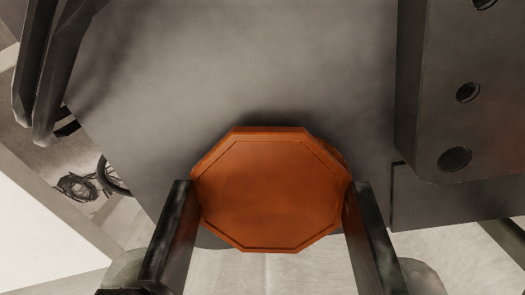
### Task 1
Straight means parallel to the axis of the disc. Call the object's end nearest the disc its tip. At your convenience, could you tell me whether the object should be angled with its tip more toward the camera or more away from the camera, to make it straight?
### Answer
Toward
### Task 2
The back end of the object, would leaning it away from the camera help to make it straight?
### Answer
Yes
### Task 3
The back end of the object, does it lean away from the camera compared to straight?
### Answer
No
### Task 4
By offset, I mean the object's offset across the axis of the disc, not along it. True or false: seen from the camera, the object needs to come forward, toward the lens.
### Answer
False
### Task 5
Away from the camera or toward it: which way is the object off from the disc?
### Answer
toward
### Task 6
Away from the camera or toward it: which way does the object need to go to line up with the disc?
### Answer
away
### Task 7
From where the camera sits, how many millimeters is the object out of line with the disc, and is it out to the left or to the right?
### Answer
5.9 mm, to the left
